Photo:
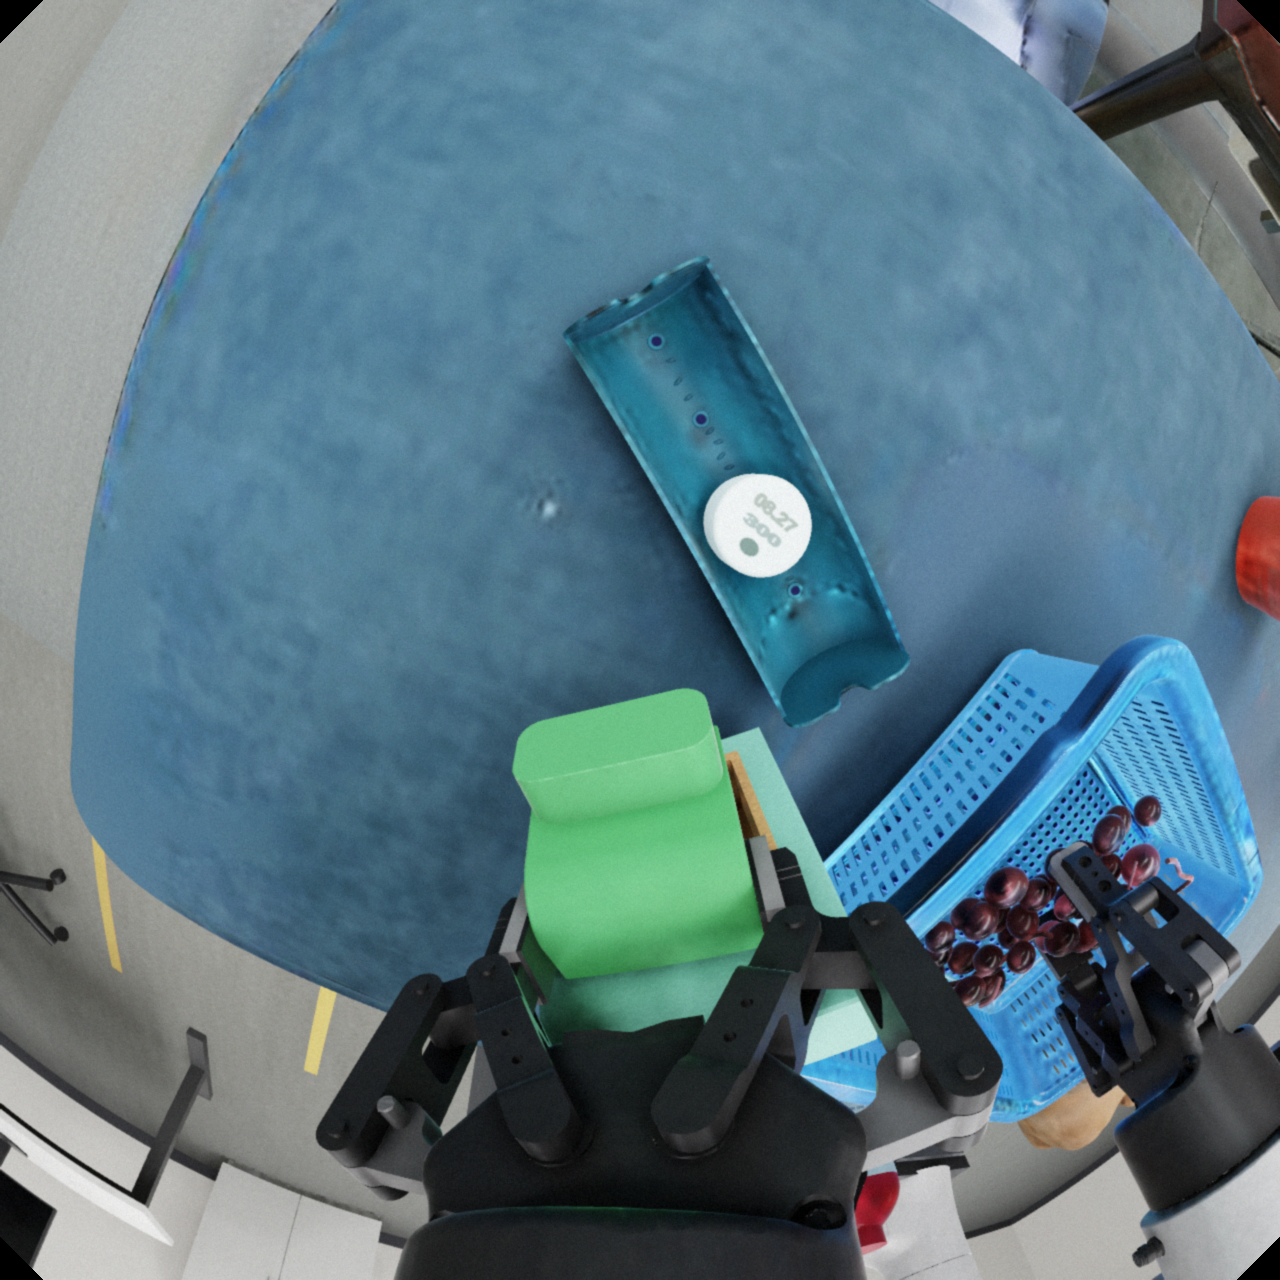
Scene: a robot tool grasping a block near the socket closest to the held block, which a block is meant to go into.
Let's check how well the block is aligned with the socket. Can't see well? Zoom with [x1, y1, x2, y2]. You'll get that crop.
[380, 620, 880, 1120]
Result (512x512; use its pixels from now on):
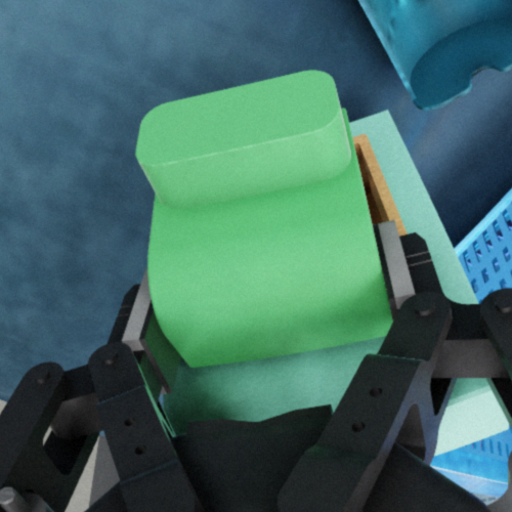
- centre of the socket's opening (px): [289, 236]
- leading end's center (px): [283, 271]
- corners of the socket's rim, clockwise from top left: [191, 194], [358, 142], [413, 283], [204, 344]
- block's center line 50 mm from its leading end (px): [241, 169]
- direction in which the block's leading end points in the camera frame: [0.25, 0.82, 0.51]
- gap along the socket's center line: 1 mm
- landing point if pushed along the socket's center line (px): [284, 273]
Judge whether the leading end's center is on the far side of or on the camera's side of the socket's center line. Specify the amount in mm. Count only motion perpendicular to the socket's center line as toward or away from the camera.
camera's side, 14 mm
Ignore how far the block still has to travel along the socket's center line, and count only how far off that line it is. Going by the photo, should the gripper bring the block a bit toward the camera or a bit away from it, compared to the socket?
A bit away from the camera, 14 mm.
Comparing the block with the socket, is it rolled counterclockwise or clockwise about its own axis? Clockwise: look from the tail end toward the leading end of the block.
clockwise
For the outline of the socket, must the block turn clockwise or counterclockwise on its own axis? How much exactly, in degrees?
counterclockwise, 6°
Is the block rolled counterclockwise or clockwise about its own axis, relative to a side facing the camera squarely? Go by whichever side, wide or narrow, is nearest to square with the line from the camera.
clockwise
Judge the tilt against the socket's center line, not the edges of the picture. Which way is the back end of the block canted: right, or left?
It's canted right.
